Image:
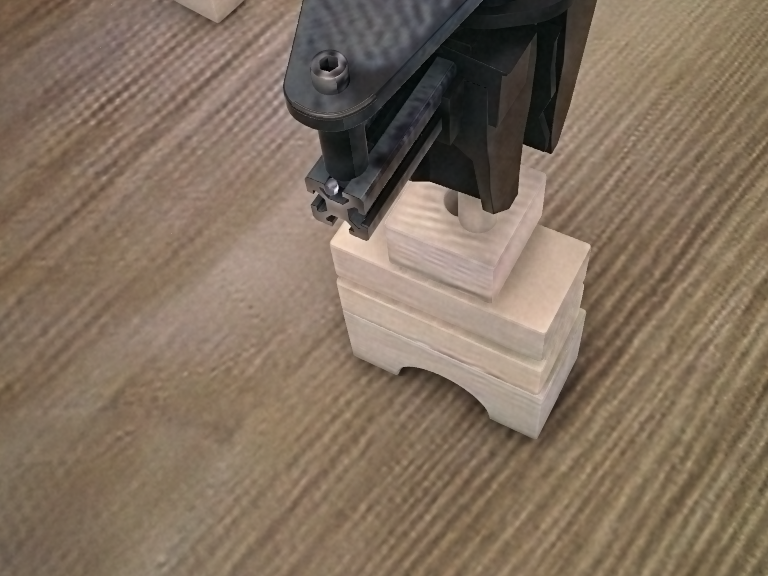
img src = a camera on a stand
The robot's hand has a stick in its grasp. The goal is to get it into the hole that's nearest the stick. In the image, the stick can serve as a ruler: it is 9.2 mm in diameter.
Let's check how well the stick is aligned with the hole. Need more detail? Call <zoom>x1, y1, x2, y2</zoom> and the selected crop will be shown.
<zoom>410, 170, 520, 280</zoom>
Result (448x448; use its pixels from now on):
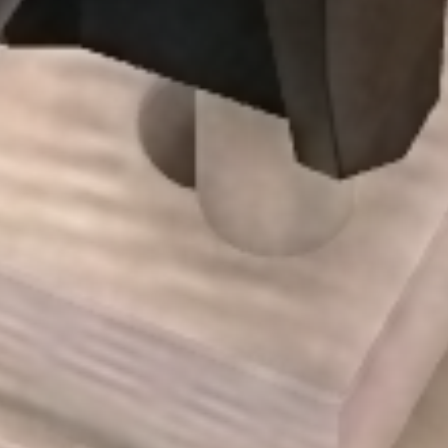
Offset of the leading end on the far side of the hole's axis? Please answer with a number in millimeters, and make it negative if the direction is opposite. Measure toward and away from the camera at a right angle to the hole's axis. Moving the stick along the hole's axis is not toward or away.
-5
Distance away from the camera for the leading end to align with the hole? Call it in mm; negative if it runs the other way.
5
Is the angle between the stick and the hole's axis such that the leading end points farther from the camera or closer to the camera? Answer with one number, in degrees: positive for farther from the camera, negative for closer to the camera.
1
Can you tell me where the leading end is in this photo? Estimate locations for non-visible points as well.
(277, 194)
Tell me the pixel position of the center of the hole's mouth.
(222, 121)
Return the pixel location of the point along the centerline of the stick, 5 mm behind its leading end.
(278, 142)
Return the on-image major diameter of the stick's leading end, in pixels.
162
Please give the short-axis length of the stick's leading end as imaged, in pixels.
131
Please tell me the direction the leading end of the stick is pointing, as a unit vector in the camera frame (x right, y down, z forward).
[0.07, 0.51, 0.86]
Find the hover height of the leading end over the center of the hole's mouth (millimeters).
0
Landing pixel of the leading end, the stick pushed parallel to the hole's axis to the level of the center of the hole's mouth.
(277, 196)
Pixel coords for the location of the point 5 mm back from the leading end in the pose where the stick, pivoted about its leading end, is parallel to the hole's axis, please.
(278, 142)
